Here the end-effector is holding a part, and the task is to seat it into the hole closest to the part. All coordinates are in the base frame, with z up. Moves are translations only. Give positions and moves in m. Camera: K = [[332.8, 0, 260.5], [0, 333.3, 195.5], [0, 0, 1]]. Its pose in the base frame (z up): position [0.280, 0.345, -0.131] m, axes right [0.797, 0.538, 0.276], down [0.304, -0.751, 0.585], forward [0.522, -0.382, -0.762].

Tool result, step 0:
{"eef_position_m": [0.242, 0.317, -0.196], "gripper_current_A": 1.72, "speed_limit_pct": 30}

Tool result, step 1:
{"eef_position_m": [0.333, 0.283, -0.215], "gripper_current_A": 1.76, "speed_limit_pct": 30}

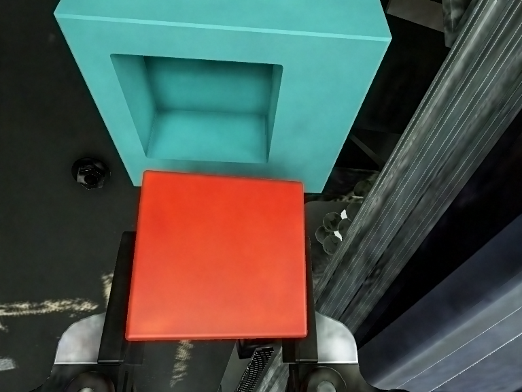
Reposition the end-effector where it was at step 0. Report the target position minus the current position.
[-0.091, 0.034, 0.019]
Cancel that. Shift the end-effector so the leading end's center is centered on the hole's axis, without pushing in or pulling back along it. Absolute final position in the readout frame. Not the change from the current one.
[0.318, 0.293, -0.210]
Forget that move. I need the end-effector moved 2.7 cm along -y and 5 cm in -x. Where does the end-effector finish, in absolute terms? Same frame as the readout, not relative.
[0.283, 0.256, -0.215]
